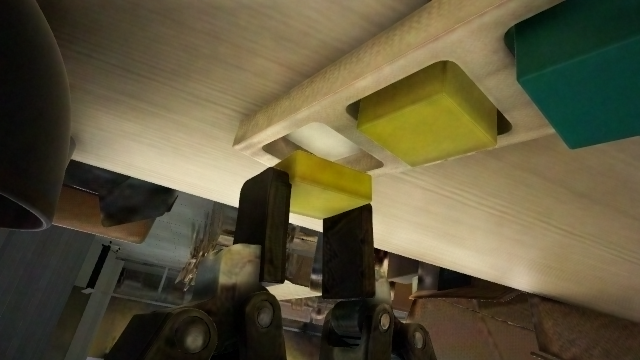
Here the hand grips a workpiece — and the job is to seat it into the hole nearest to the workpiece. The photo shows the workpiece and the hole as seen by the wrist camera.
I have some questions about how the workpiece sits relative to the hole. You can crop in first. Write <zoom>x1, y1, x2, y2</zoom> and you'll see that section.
<zoom>160, 10, 450, 300</zoom>
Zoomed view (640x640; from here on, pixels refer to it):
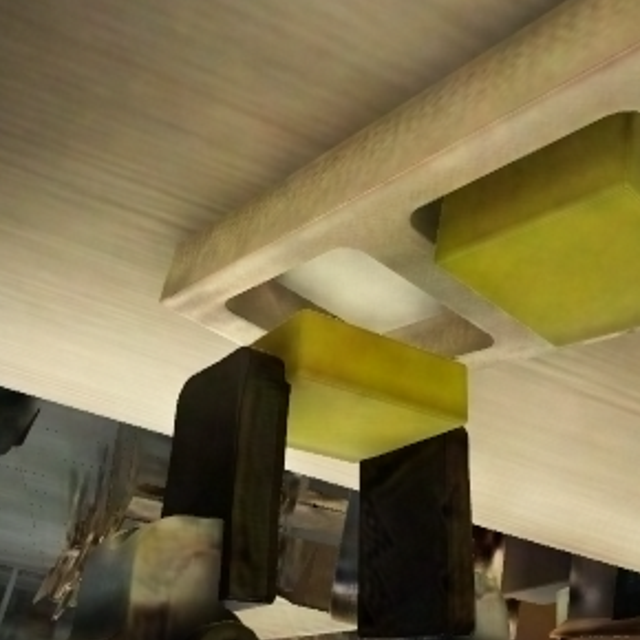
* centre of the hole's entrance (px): (357, 324)
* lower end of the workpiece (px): (335, 366)
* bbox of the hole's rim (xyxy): [216, 242, 503, 382]
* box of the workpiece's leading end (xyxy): [207, 304, 470, 411]
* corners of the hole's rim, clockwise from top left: (216, 304), (347, 242), (503, 344), (363, 382)

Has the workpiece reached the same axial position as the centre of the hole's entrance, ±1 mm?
no
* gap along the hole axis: 15 mm
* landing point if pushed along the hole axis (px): (350, 292)
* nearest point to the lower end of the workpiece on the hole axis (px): (343, 393)

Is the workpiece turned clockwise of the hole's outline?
No.

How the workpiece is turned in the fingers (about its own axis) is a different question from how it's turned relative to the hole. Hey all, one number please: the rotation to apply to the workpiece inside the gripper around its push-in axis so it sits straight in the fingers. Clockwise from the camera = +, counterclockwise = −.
5°

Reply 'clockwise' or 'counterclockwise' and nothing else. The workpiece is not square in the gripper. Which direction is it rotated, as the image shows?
counterclockwise

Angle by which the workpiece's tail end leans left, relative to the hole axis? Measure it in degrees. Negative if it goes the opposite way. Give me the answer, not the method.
-8

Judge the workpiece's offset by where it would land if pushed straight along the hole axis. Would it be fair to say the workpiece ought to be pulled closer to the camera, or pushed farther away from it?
pushed

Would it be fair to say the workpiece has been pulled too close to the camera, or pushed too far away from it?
pulled

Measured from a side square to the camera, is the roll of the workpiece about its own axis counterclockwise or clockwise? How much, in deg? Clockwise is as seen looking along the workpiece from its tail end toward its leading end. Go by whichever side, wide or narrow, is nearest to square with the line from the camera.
33° clockwise

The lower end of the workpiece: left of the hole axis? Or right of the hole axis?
left

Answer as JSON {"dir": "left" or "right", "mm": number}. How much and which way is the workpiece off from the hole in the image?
{"dir": "left", "mm": 2}
